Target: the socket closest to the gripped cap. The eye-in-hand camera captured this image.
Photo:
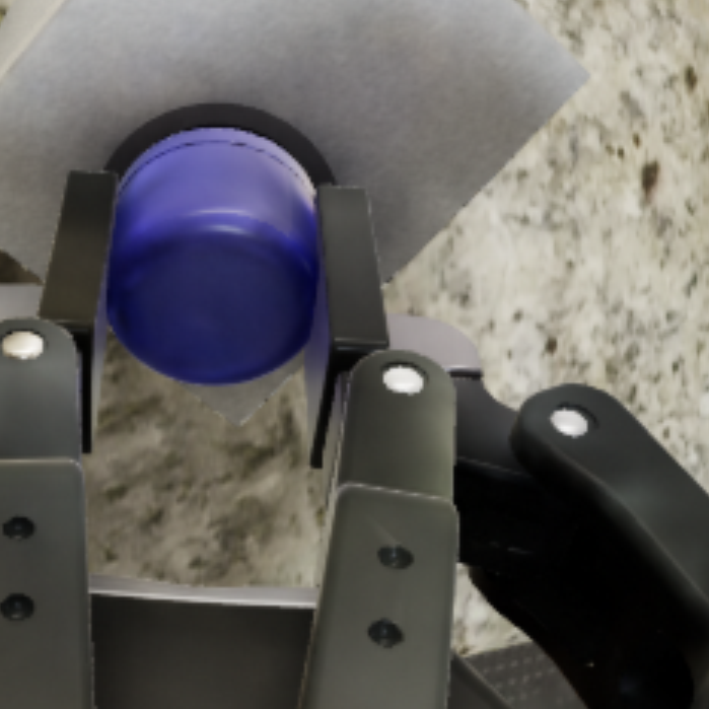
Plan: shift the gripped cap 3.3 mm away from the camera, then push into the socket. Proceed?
No. Tilt the gripped cap's rear end 10° toward the camera, pivoting on its leading end. Then make that move, and guide it straight in.
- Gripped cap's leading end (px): (216, 217)
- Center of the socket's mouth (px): (216, 222)
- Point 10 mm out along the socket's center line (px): (216, 249)
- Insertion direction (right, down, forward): [0.08, -0.37, 0.92]
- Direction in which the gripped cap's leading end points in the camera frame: [0.08, -0.52, 0.85]
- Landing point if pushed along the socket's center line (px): (216, 202)
